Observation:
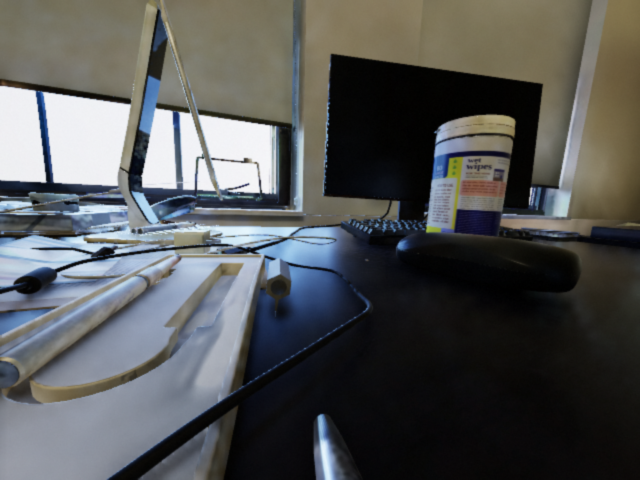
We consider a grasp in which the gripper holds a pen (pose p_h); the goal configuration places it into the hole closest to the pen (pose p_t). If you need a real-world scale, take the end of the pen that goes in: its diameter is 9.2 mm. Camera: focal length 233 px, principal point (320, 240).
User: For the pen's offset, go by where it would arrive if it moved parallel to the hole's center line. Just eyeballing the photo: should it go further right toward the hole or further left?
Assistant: It should go further left.

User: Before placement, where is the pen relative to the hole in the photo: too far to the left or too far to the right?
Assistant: It's too far to the right.

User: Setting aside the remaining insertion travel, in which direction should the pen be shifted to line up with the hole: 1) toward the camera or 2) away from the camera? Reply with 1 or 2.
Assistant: 2

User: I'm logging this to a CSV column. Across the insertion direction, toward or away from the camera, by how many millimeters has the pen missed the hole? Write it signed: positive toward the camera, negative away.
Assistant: 2
